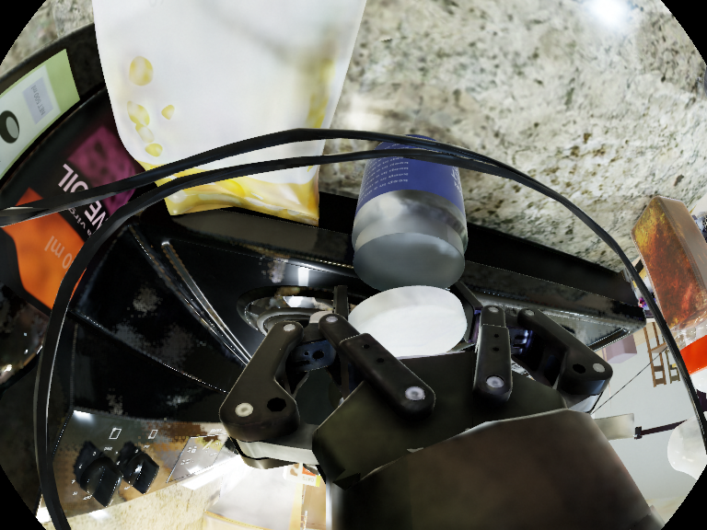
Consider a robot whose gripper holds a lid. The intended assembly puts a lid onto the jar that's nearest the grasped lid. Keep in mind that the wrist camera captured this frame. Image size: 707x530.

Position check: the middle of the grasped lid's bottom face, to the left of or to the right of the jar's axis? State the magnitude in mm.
0 mm
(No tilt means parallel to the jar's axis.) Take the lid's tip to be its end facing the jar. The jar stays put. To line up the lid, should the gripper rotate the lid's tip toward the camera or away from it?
Rotate the tip 10° toward the camera.
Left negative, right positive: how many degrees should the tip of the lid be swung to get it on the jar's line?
12°
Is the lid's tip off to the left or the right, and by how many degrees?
The left, 12°
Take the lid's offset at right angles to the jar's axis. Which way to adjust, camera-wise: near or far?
Near.
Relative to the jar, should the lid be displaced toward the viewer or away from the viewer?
Toward the viewer
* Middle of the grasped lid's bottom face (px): (405, 324)
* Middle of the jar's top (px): (408, 270)
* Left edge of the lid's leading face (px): (345, 330)
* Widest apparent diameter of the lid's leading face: 118 px
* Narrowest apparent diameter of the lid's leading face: 63 px
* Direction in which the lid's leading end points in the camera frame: [-0.04, -0.71, 0.70]
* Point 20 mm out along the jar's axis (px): (407, 305)
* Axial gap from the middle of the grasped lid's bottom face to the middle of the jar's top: 21 mm
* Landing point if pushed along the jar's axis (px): (407, 291)
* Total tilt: 16°
